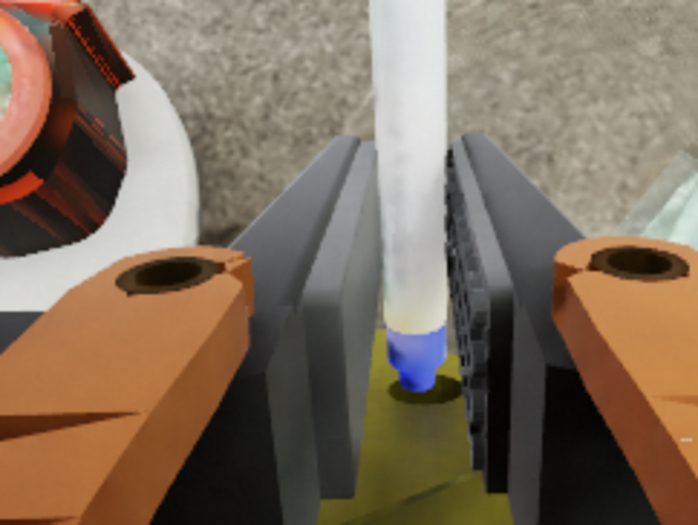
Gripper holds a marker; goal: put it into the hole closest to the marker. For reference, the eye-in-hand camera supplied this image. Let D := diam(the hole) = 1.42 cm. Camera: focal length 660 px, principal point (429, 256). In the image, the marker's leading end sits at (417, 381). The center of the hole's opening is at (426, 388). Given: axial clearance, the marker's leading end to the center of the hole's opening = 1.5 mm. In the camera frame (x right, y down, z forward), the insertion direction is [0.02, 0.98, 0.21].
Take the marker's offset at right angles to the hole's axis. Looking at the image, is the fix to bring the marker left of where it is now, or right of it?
The fix is to bring it right.

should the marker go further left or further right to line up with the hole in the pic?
further right

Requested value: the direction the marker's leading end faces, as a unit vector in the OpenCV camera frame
[0.01, 0.91, 0.40]

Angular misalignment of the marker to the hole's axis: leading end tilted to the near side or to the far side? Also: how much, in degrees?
11.9° to the far side

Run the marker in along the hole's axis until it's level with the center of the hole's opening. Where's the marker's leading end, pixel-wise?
(417, 388)

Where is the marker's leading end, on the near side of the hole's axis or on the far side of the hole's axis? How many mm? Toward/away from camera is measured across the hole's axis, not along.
0.1 mm to the far side

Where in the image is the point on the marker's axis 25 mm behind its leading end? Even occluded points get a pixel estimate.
(414, 258)

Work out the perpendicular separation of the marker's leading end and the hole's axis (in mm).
1.6
